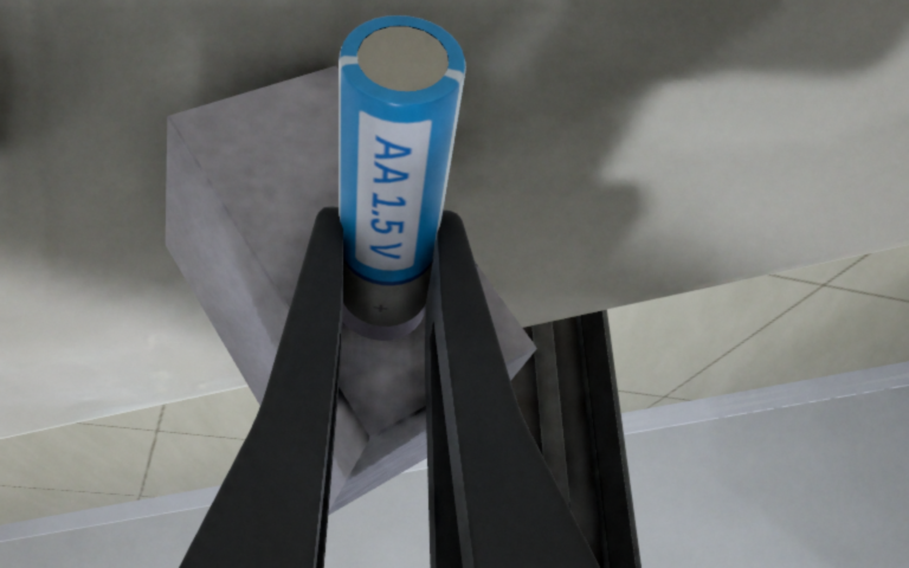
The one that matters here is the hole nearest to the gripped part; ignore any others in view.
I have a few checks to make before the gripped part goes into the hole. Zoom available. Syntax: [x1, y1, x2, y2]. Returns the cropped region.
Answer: [220, 120, 580, 480]
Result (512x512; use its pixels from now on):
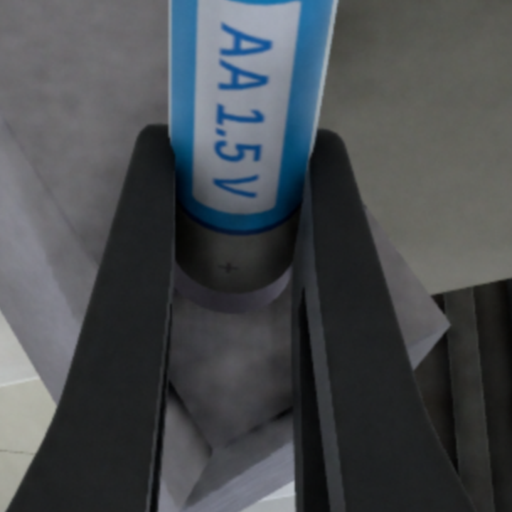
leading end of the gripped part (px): (233, 246)
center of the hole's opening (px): (226, 252)
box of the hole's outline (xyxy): [158, 194, 292, 313]
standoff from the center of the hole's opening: 5 mm
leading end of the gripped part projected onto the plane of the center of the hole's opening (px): (224, 267)
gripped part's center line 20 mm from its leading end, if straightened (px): (276, 147)
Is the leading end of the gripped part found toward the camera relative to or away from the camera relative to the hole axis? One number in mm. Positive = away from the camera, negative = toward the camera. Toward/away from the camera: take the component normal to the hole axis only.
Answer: -2
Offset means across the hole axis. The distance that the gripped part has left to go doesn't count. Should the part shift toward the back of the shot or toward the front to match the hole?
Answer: Toward the back
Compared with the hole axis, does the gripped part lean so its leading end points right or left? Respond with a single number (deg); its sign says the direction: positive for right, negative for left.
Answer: 9.7
